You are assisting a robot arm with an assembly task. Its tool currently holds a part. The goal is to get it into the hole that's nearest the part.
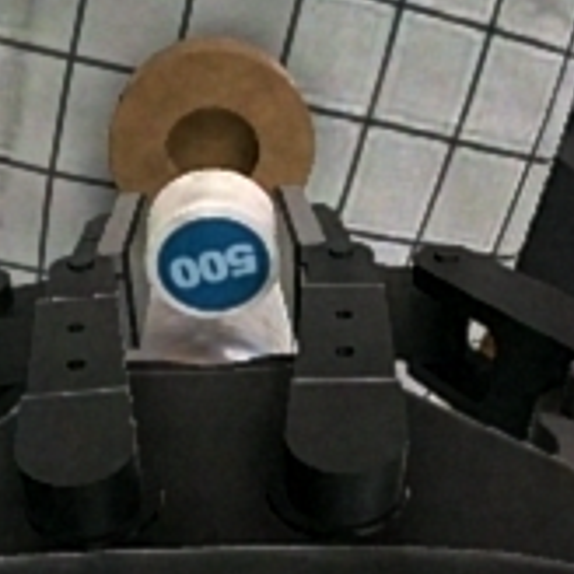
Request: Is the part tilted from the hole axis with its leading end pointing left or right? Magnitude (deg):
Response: 0°
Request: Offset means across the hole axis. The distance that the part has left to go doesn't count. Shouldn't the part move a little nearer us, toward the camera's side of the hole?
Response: No
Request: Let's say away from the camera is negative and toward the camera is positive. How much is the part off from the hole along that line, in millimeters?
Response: +8 mm
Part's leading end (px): (212, 228)
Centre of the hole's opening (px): (212, 152)
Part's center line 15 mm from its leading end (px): (213, 261)
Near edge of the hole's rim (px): (209, 106)
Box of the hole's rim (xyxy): [164, 106, 259, 195]
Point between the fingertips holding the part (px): (212, 237)
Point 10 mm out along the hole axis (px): (212, 163)
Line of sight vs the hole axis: 22°
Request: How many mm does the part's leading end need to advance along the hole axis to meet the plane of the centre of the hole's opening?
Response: Can't tell exactly from this far: about 58 to 81 mm. A closer look would help.
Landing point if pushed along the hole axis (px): (206, 129)
